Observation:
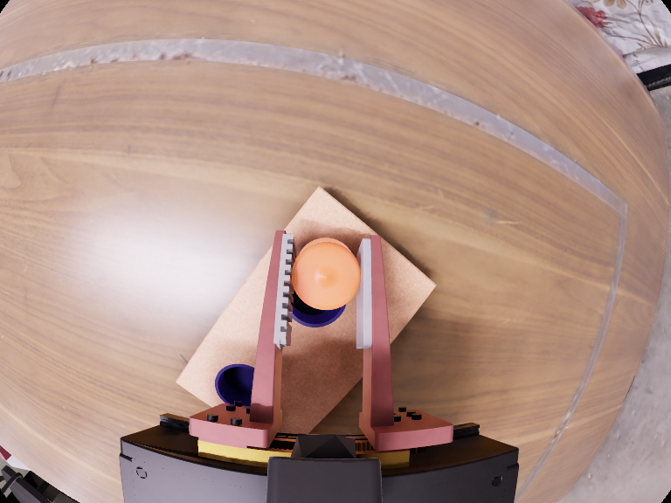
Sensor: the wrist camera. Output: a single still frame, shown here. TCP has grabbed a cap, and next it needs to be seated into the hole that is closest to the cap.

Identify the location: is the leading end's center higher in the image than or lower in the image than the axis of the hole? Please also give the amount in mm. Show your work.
Leading end at (325, 267), hole at (315, 297)
Gap along the axis ≈ 5.0 mm
Pushed straight in, it lands at (324, 265)
Its miss has a component of 31.6 px up in the image
Scale that way ≈ 2.02 px/mm
Offset = 31.6 / 2.02 = 15.6 mm
So: 15.6 mm higher
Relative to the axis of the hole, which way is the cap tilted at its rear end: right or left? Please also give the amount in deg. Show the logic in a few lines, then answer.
Leading end at (325, 267)
20 mm back along its center line: (326, 275)
If it were straight, that would be at (331, 274)
The difference has a component of 4.8 px left
At about 2.52 px/mm, that's 4.8 / 2.52 = 1.9 mm
Its rear end leans asin(1.9 / 20) = 5° that way, so its leading end points right
So: 5° left
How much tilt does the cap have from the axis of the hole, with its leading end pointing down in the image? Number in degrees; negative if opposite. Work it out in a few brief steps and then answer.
Leading end at (325, 267)
20 mm back along its center line: (326, 275)
If it were straight, that would be at (331, 274)
The difference has a component of 0.6 px down in the image
At about 2.5 px/mm, that's 0.6 / 2.5 = 0.2 mm
Its rear end leans asin(0.2 / 20) = 1° that way, so its leading end points up in the image
So: -1
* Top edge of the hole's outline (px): (315, 269)
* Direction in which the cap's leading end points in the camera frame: [-0.04, -0.10, 0.99]
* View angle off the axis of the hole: 15°
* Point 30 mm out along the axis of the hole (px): (321, 316)
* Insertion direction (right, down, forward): [-0.14, -0.09, 0.99]
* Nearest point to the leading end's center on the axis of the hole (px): (316, 299)
